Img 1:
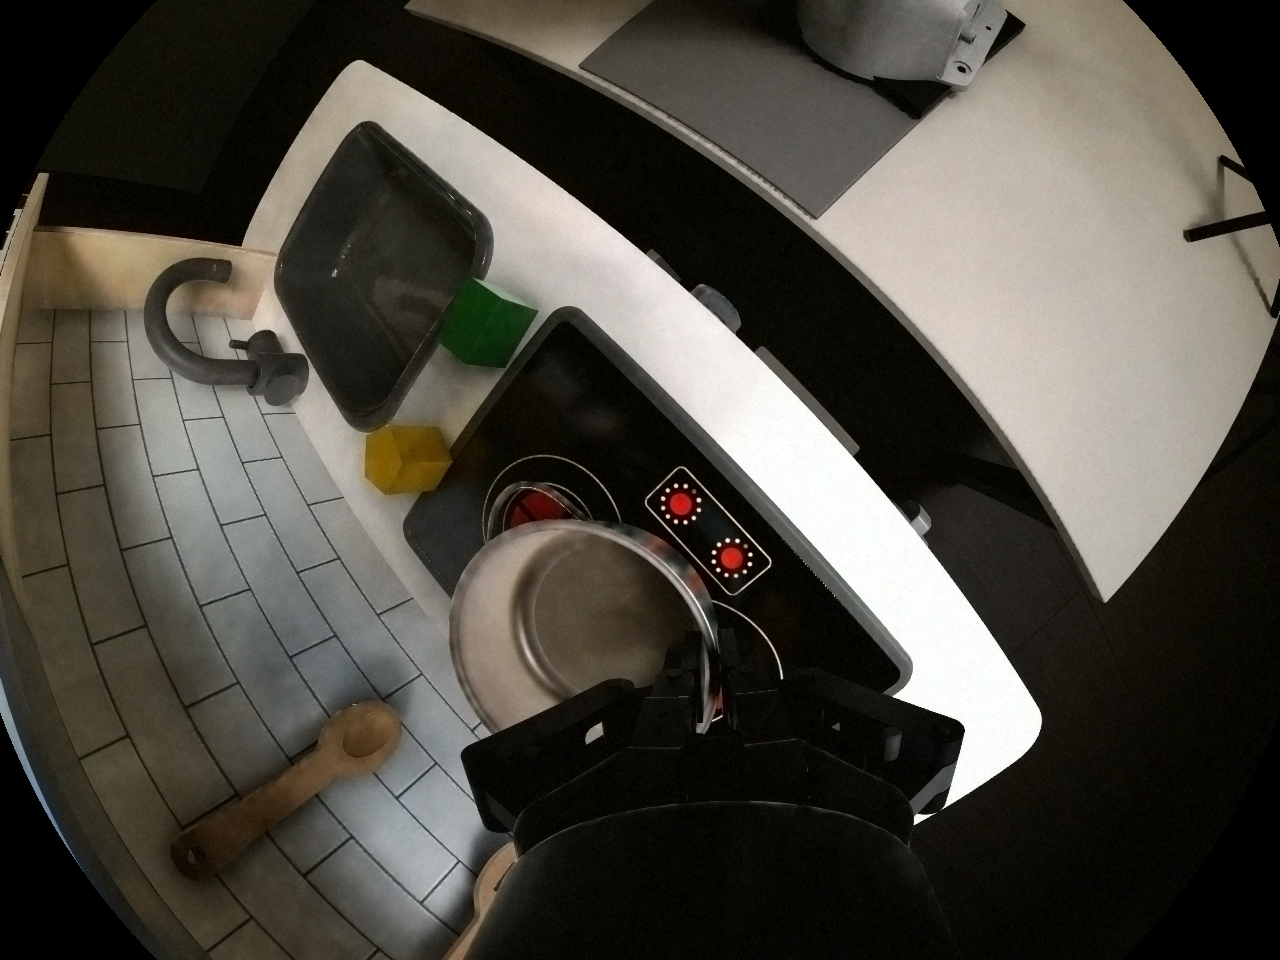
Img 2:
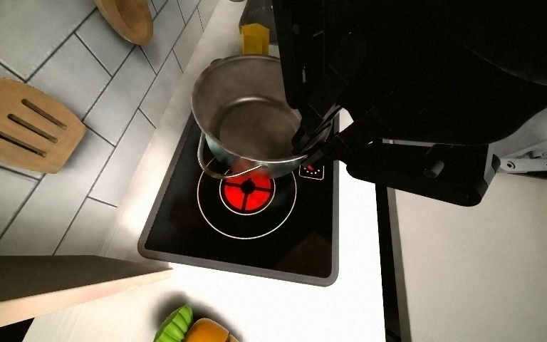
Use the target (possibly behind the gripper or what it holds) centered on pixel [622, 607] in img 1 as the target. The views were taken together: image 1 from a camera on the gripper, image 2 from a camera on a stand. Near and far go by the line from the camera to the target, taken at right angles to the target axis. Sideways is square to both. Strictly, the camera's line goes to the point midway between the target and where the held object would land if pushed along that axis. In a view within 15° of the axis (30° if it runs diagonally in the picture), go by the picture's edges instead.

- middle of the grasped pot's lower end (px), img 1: [610, 627]
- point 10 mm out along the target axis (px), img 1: [616, 614]
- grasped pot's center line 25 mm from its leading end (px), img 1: [592, 644]
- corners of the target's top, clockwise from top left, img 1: [563, 315], [906, 676], [671, 812], [406, 531]
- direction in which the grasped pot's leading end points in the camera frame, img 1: [0.26, -0.03, 0.97]
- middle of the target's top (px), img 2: [260, 144]
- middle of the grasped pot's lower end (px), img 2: [259, 136]
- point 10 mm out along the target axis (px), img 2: [260, 140]
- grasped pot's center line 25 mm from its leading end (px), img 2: [262, 121]
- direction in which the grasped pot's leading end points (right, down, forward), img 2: [-0.18, 0.42, 0.89]
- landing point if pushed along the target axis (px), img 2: [259, 146]
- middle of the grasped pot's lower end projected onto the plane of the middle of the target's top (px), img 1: [624, 610]
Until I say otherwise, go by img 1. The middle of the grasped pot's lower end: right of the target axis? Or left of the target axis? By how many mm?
1.9 mm right
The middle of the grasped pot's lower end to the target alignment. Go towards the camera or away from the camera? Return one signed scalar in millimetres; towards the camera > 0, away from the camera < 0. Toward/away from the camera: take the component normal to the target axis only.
0.9
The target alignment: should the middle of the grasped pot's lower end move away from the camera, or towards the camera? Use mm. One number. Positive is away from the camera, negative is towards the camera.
-0.9
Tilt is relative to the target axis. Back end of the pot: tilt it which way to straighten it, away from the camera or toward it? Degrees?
Away from the camera, 7°
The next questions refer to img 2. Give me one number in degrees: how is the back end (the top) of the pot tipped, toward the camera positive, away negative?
-2°
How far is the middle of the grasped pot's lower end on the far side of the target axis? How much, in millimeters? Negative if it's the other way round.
-1.9
